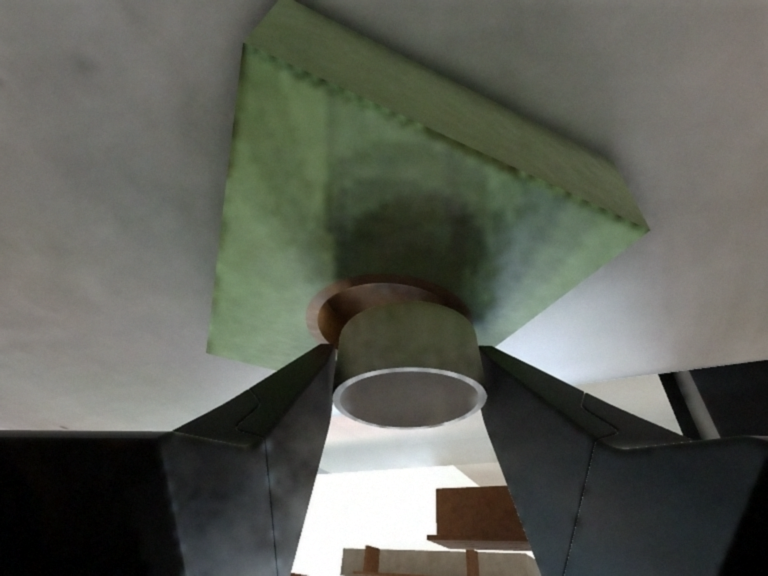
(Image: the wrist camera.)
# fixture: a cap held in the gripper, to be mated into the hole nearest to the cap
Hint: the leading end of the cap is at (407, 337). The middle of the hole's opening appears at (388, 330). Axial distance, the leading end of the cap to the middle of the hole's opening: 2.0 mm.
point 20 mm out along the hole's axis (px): (383, 396)
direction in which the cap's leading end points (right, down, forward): [0.02, -0.78, 0.62]
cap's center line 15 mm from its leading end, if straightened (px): (405, 386)
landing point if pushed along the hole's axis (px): (407, 331)
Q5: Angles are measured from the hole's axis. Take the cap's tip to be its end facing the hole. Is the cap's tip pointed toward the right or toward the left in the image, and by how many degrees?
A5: Toward the left, 3°
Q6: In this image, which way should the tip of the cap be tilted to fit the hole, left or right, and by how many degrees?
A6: Right, 3 degrees
